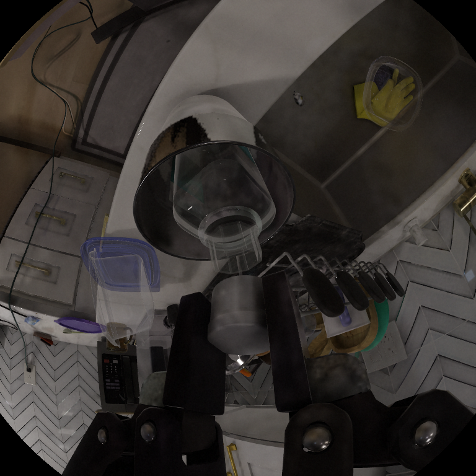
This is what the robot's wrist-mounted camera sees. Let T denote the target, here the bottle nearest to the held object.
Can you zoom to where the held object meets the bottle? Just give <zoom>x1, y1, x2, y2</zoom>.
<zoom>180, 200, 340, 360</zoom>
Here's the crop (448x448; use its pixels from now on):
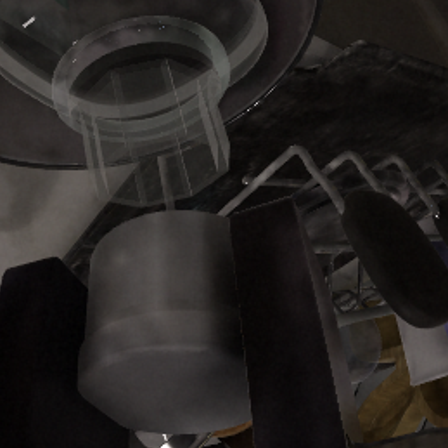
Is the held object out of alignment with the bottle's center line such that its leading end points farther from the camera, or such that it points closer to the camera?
Farther
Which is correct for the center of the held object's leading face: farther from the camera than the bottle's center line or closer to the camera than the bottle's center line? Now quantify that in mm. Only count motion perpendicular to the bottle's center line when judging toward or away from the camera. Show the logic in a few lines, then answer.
Leading end at (178, 268), bottle at (161, 173)
Gap along the axis ≈ 9.0 mm
Pushed straight on, it lands at (165, 208)
Its miss has a component of 35.0 px farther from the camera
Scale that way ≈ 3.45 px/mm
Offset = 35.0 / 3.45 = 10.1 mm
Answer: Farther, 10.1 mm
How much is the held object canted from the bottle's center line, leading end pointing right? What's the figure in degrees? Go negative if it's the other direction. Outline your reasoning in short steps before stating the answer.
Leading end at (178, 268)
10 mm back along its center line: (180, 333)
If it were straight, that would be at (195, 341)
The difference has a component of 12.5 px left
At about 8.22 px/mm, that's 12.5 / 8.22 = 1.5 mm
Its rear end leans asin(1.5 / 10) = 9° that way, so its leading end points right
Answer: 9
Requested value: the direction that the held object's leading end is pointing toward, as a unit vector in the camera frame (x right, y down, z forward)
[0.00, -0.59, 0.81]
